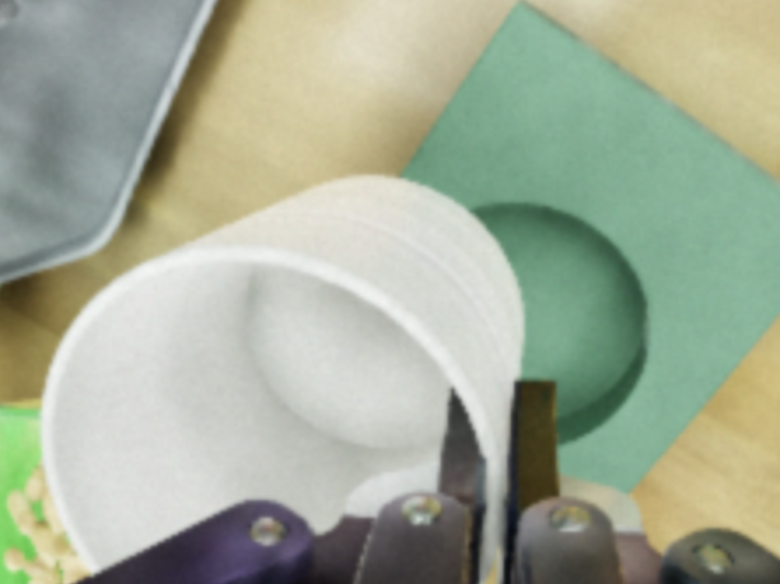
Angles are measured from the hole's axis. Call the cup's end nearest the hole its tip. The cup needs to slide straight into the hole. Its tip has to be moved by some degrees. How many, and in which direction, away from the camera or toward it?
2 degrees, toward the camera.
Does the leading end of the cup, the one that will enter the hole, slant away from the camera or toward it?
away
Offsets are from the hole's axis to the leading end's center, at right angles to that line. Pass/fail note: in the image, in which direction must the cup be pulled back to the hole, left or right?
Right
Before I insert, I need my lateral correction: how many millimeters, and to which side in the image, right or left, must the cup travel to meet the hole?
31.8 mm, right
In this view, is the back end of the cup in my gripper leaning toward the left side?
Yes
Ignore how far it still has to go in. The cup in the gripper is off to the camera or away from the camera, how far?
To the camera, 7.0 mm.
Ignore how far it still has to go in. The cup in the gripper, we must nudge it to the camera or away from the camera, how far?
Away from the camera, 7.0 mm.
